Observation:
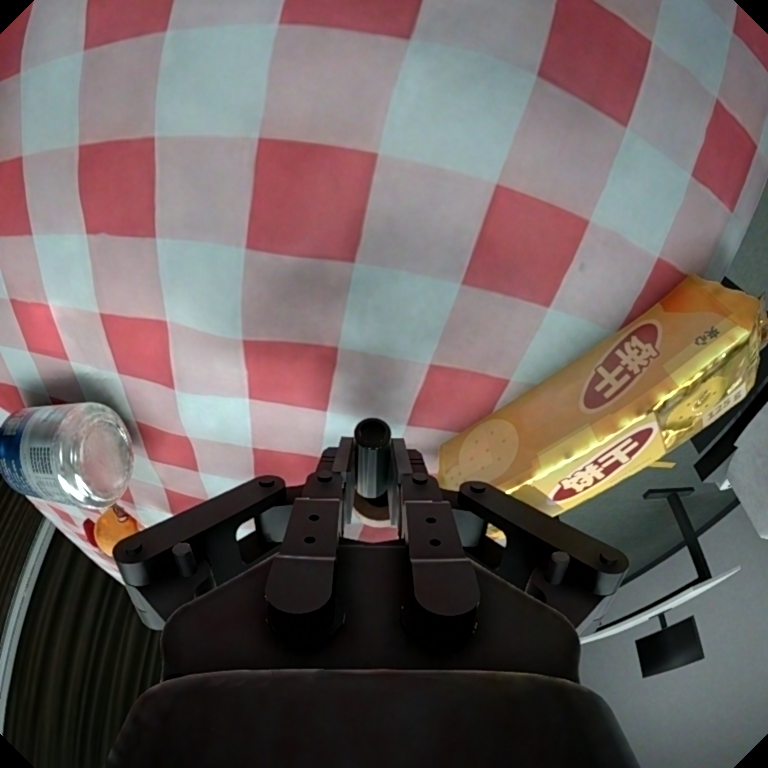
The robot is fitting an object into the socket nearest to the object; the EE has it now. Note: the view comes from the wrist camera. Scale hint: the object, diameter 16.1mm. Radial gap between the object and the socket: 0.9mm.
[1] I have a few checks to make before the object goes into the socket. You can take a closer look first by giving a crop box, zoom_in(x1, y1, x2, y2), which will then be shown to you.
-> zoom_in(330, 430, 450, 550)
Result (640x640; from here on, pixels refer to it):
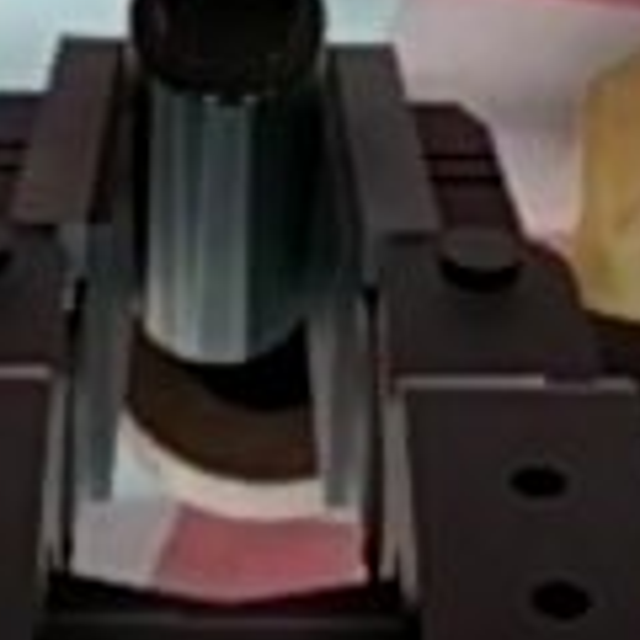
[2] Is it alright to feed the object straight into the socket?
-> Not yet. Tilt the object's back end 8° towards the camera, pivoting on its leading end. Shift the object 4.7 mm right and 1.0 mm away from the camera. Then push it straight in.
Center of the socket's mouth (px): [268, 320]
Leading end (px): [219, 280]
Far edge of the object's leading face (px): [227, 200]
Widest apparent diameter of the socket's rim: 188 px
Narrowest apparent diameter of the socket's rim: 177 px
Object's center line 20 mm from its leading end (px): [223, 173]
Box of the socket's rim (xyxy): [173, 232, 362, 410]
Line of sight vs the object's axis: 25°
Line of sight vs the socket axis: 16°
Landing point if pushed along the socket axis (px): [218, 326]
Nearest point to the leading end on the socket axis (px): [274, 274]
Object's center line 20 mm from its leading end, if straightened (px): [222, 207]
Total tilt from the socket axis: 8°
